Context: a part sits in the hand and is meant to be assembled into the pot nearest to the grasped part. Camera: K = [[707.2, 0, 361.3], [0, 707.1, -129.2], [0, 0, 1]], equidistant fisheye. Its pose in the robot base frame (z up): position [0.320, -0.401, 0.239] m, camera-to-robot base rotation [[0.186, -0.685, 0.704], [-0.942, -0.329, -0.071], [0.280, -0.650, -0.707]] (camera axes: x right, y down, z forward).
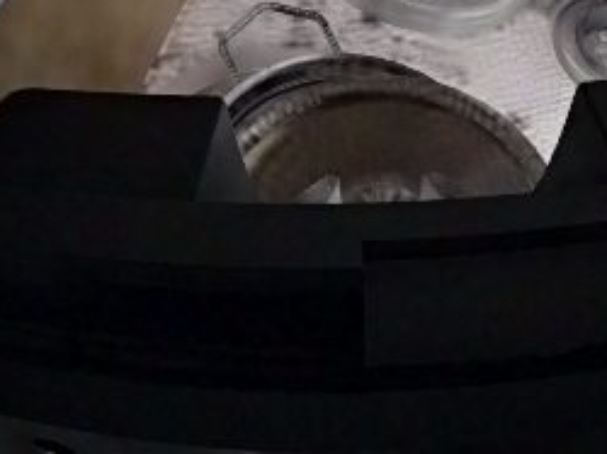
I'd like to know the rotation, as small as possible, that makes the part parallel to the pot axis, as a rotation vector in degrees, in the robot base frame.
[17, 1, 0]
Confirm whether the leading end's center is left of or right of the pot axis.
Left
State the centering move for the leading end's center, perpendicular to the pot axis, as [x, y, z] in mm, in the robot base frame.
[13.4, 0.9, 0.0]
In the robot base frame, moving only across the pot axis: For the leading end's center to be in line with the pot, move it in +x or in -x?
+x
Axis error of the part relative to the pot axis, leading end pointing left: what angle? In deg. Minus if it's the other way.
-16
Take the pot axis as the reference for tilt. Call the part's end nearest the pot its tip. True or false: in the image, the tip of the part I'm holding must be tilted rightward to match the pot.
False
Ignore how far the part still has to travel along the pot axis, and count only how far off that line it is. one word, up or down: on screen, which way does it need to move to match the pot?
up
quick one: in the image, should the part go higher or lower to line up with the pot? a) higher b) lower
a
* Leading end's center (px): [380, 240]
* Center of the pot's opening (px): [363, 210]
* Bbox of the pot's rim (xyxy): [186, 58, 520, 382]
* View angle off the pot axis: 22 deg
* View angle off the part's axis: 15 deg
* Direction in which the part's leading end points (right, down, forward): [0.00, 0.70, 0.71]
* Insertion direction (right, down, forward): [-0.28, 0.65, 0.71]
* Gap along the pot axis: 21 mm
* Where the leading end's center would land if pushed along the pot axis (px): [356, 256]
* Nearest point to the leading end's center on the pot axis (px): [386, 190]
